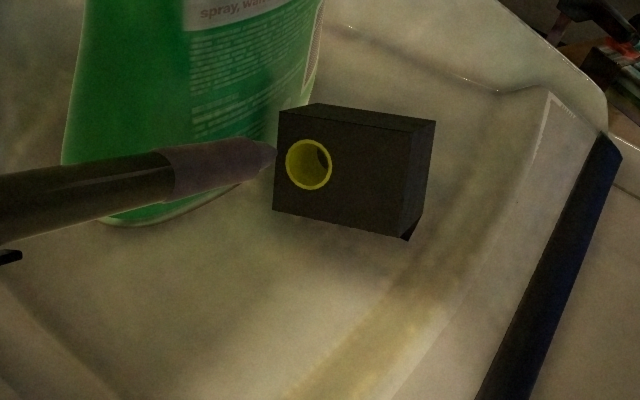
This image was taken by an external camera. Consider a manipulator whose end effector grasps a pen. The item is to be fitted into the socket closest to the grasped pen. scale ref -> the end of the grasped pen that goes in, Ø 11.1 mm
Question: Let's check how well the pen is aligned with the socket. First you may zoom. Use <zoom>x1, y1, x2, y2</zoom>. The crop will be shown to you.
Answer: <zoom>180, 0, 390, 210</zoom>
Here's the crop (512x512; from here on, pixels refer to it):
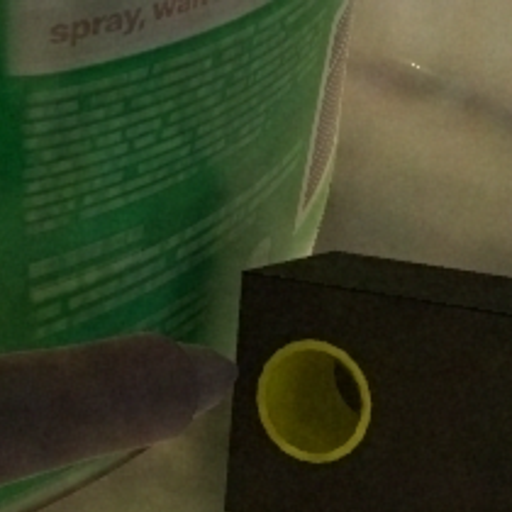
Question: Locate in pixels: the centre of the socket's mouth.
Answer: [313, 401]
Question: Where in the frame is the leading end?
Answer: [227, 371]
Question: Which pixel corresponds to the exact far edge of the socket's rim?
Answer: [268, 418]
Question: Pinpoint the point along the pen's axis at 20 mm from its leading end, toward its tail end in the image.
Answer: [127, 392]
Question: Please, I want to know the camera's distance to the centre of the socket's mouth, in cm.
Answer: 17.8 cm
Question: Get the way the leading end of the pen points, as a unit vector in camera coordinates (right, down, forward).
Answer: [0.42, -0.17, 0.89]
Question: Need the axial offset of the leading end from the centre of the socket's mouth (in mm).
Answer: 14.3
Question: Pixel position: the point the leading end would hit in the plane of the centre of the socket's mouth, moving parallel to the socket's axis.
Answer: [283, 352]
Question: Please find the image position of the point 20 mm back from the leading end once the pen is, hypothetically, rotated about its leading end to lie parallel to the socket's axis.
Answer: [133, 404]
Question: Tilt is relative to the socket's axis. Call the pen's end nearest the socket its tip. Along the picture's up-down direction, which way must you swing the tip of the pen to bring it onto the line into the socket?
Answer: Upward
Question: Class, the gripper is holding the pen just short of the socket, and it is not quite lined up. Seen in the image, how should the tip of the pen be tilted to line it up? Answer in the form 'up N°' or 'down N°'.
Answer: up 4°
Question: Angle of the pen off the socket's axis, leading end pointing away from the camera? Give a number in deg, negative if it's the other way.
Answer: -1
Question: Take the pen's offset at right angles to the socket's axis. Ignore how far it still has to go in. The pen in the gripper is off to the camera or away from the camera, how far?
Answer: Away from the camera, 1.2 mm.
